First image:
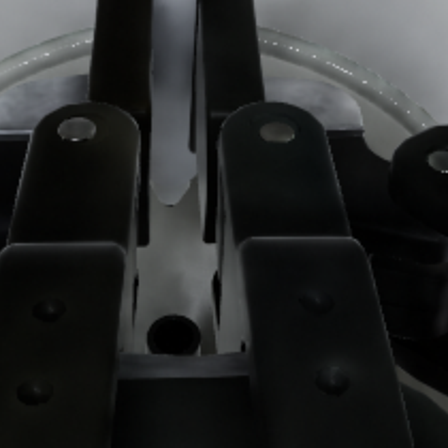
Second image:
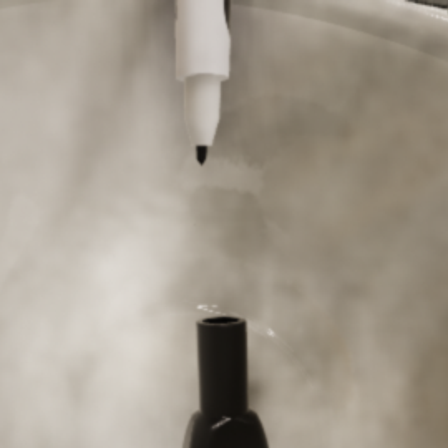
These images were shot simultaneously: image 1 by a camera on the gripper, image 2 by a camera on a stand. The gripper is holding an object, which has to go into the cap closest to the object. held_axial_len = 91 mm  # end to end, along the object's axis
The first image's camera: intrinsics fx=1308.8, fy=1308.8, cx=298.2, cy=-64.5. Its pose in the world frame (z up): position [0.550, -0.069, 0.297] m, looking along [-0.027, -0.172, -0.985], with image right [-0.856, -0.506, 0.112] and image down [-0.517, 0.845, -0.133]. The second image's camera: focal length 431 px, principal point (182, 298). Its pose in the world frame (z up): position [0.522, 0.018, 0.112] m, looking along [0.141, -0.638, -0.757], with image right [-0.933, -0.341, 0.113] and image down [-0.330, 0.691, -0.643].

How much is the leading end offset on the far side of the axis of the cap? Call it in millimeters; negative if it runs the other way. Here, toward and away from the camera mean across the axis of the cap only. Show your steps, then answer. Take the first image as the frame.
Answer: The first image: leading end at (169, 206), cap at (173, 336)
The second image: leading end at (201, 166), cap at (220, 320)
Let g be the gap along the axis, d the offset away from the first image's camera, and s the offset to the right in the first image
s ≈ -1.6 mm
In the first image it looks 21.7 mm out along the axis: 0.57 g + 0.82 d = 21.7
In the second image it looks 31.1 mm out along the axis: 0.99 g + 0.16 d + 0.04 s = 31.1
Solving: g = 30.6 mm, d = 5.2 mm
Answer: 5.2
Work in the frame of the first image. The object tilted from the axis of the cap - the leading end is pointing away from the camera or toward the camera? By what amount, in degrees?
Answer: away, 12 degrees
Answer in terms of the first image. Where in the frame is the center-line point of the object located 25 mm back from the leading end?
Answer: (172, 130)
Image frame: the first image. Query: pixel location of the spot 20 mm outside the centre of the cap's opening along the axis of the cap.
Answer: (176, 268)
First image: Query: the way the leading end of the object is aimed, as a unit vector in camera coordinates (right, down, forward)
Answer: [-0.09, 0.64, 0.76]
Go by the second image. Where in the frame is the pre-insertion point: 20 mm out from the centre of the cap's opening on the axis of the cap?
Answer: (217, 218)
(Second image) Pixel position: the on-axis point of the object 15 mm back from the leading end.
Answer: (202, 84)
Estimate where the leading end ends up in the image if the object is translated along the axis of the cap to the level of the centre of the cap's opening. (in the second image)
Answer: (207, 317)
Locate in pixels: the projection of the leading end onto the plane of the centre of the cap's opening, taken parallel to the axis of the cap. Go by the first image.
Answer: (166, 313)
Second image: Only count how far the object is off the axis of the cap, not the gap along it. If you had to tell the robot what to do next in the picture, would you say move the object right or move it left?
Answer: I'd say move it right.
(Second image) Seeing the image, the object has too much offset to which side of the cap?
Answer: The left
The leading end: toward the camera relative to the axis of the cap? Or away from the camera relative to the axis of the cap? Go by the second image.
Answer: away
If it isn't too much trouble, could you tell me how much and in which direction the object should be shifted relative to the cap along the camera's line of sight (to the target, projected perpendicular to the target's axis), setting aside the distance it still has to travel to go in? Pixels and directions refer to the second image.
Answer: 4.5 mm toward the camera
